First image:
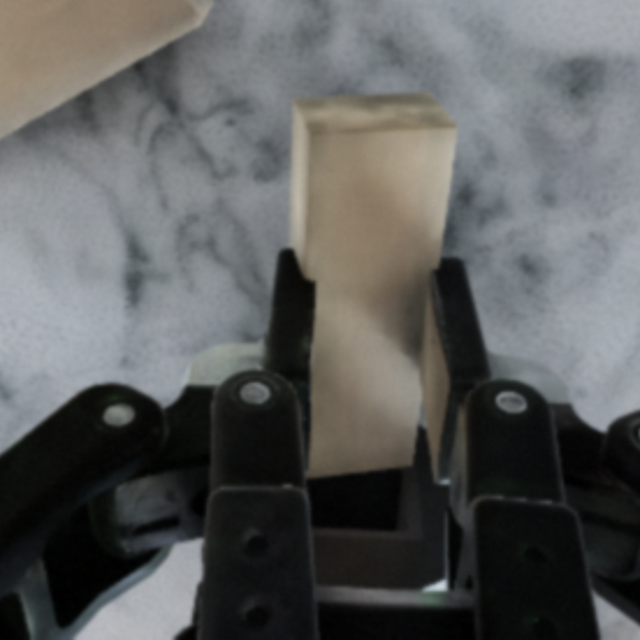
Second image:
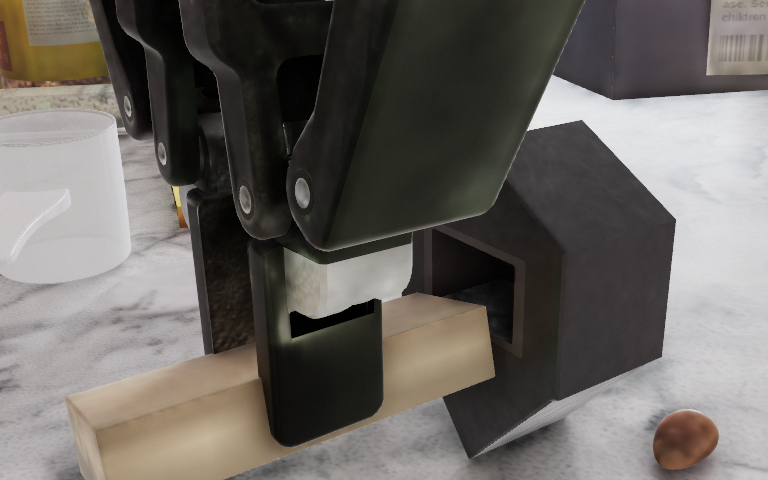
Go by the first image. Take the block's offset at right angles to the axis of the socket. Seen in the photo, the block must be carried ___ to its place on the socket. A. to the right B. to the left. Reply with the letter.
B

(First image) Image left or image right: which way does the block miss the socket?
Image right

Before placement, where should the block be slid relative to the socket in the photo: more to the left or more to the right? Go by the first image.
It should be slid more to the left.

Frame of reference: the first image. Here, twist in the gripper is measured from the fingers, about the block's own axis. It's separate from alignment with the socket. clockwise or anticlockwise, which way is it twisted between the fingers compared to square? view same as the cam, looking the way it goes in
anticlockwise

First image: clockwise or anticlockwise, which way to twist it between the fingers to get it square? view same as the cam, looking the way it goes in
clockwise

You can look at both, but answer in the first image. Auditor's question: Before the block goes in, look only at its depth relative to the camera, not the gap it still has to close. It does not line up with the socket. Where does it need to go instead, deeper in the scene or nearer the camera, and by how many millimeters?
Nearer the camera, 11 mm

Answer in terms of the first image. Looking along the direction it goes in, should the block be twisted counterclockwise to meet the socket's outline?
No.
